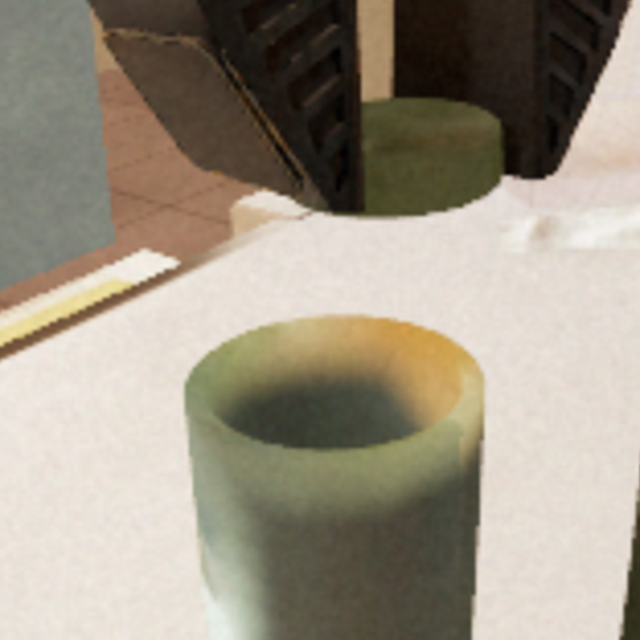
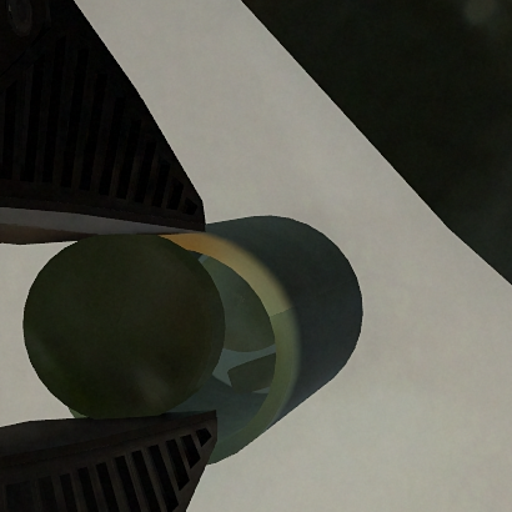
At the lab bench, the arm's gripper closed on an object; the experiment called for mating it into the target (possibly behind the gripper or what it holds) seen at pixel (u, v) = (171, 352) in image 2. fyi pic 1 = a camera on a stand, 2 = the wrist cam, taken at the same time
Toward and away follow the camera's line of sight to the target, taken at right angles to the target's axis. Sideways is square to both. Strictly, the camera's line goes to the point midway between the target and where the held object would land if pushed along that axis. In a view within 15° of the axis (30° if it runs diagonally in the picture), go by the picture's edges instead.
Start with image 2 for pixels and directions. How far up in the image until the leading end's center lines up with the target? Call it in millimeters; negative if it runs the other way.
-6.0
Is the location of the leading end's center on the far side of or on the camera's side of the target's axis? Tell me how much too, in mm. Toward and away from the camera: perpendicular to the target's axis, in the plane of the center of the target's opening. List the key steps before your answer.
Image 2: leading end at (134, 323), target at (171, 352)
Image 1: leading end at (393, 181), target at (334, 379)
Let g be the gap along the axis, d the offset away from image 2's camera, and s the offset downward in image 2
s ≈ -6.0 mm
In image 2 it looks 2.8 mm out along the axis: 0.32 g + 0.95 d + 0.04 s = 2.8
In image 1 it looks 23.1 mm out along the axis: 0.87 g + 0.3 d - 0.39 s = 23.1
Solving: g = 25.7 mm, d = -5.5 mm
Final answer: Camera's side, 5.5 mm
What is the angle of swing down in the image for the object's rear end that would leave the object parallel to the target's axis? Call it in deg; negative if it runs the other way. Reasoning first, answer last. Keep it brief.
Leading end at (134, 323)
10 mm back along its center line: (107, 333)
If it were straight, that would be at (109, 331)
The difference has a component of 0.3 px down in the image
At about 7.54 px/mm, that's 0.3 / 7.54 = 0.0 mm
Its rear end leans asin(0.0 / 10) = 0° that way
Final answer: 0
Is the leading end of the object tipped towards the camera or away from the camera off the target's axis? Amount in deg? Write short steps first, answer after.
Leading end at (134, 323)
10 mm back along its center line: (107, 333)
If it were straight, that would be at (109, 331)
The difference has a component of 3.0 px away from the camera
At about 7.44 px/mm, that's 3.0 / 7.44 = 0.4 mm
Its rear end leans asin(0.4 / 10) = 2° that way, so its leading end points towards the camera
Final answer: Towards, 2°
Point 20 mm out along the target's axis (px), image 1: (328, 233)
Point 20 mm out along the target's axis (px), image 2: (129, 370)
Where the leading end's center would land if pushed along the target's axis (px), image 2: (187, 304)
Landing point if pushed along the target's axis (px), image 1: (396, 371)
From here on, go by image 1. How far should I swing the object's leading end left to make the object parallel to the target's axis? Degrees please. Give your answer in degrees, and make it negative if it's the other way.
2
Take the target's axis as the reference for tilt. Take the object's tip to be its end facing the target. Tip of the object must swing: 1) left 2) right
1
